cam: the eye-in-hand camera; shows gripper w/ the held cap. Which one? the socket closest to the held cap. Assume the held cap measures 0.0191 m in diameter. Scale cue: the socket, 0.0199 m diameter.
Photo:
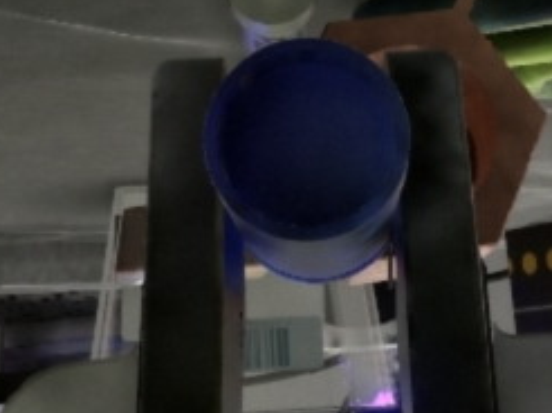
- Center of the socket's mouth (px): (411, 130)
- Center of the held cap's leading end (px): (317, 195)
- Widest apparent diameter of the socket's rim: 176 px
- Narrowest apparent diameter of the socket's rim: 171 px
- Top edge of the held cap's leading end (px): (318, 109)
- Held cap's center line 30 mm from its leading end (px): (310, 146)
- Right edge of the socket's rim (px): (498, 131)
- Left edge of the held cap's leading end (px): (229, 195)
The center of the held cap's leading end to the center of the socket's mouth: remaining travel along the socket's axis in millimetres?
Hard to tell from nearly end-on: about 0 to 14 mm. A side view would help.
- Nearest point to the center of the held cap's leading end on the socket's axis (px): (412, 125)
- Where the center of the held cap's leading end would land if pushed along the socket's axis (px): (317, 199)
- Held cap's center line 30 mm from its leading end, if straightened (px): (316, 148)
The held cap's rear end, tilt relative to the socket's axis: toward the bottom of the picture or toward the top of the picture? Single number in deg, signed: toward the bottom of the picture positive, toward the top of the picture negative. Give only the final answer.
0
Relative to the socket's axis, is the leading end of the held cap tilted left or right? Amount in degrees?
Right, 1°
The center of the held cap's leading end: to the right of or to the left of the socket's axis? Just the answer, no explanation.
Left
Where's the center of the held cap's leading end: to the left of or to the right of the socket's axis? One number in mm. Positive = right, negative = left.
-10.5
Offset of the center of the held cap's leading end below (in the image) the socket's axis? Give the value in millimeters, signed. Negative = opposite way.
7.8
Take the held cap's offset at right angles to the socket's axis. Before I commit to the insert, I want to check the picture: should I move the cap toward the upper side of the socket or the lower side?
Move it toward the upper side in the picture.
